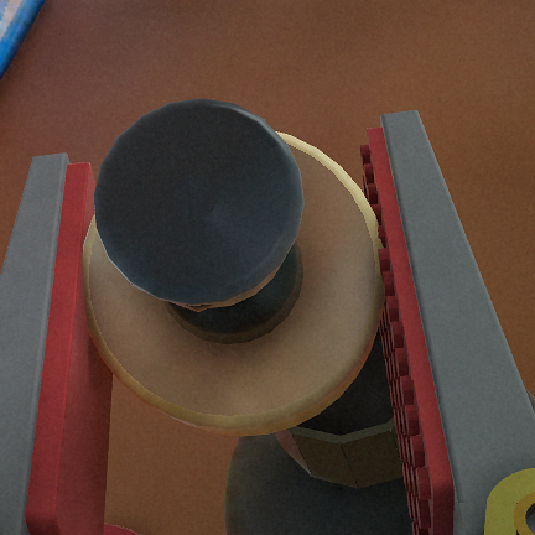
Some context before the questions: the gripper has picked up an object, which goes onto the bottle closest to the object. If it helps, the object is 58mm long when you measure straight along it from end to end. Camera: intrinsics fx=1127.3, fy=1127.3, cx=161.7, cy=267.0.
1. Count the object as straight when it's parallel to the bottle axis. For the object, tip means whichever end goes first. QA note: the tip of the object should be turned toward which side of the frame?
Right

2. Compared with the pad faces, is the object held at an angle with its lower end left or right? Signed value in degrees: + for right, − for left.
0

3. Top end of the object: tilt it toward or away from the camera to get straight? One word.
away

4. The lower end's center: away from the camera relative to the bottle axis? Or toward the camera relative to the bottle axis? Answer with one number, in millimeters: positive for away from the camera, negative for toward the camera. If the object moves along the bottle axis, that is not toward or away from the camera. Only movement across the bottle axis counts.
-6.9

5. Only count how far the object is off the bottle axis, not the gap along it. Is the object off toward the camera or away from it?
toward
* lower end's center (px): (243,300)
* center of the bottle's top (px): (341,355)
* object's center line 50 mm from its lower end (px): (205,217)
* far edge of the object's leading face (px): (196,180)
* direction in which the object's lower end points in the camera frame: [0.14, 0.19, 0.97]
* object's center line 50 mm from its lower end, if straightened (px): (126,51)
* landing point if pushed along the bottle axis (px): (295,413)
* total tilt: 25 degrees
